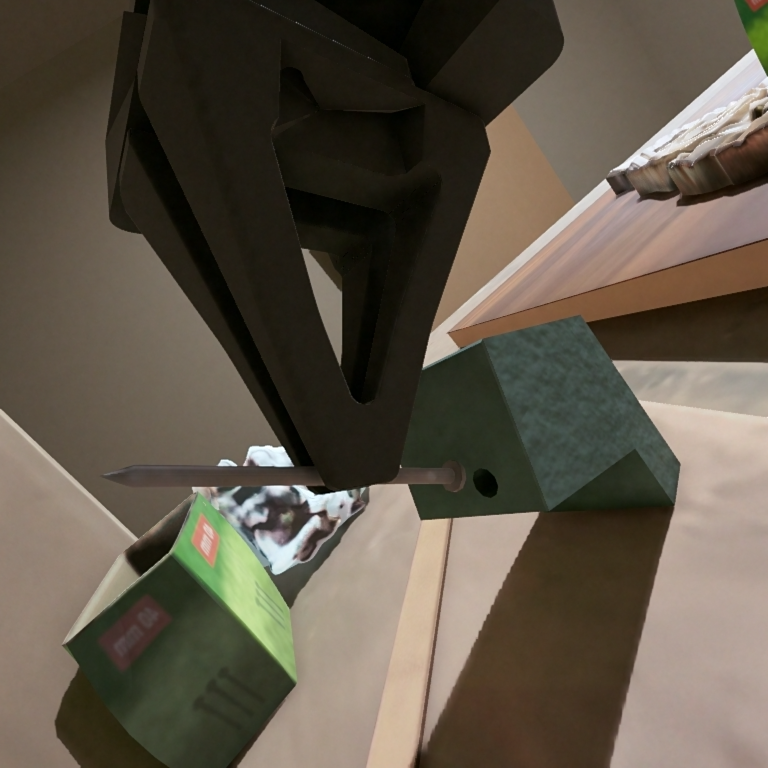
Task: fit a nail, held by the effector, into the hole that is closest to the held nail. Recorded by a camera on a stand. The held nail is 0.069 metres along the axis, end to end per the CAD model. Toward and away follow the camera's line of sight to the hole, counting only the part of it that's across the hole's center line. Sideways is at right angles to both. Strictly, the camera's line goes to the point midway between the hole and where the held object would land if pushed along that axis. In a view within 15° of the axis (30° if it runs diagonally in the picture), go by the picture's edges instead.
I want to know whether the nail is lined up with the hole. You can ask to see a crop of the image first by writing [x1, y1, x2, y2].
[390, 370, 540, 520]
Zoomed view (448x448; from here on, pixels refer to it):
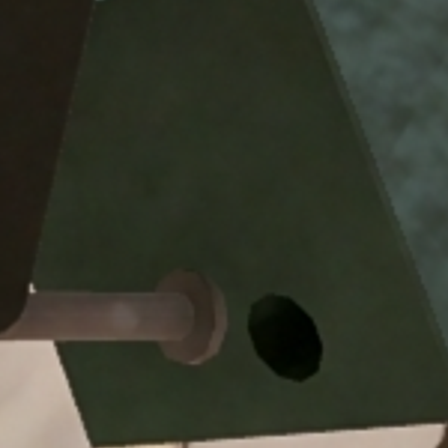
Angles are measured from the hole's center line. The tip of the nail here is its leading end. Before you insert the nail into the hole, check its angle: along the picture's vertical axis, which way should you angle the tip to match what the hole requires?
Up
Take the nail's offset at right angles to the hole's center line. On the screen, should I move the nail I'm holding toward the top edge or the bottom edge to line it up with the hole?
bottom
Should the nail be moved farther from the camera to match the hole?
Yes
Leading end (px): (193, 316)
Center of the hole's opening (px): (284, 337)
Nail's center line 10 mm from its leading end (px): (92, 316)
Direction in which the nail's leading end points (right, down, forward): [0.81, 0.11, 0.58]
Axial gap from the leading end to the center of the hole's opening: 11.5 mm
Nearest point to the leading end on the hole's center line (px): (192, 389)
